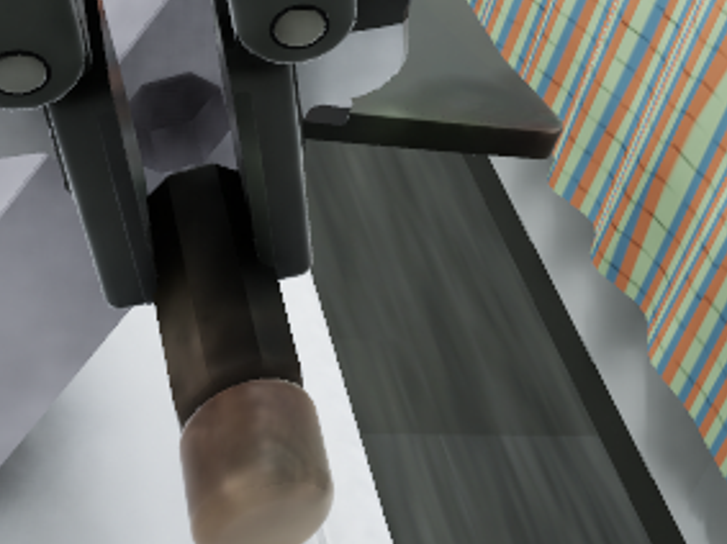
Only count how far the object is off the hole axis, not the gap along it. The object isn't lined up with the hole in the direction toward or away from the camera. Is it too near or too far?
Too near
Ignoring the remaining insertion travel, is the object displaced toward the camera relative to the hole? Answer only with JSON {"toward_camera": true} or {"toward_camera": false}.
{"toward_camera": true}
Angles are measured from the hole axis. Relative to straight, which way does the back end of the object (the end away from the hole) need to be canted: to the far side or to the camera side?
Camera side
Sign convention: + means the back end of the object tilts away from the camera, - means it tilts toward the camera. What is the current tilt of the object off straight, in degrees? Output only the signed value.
+9.7
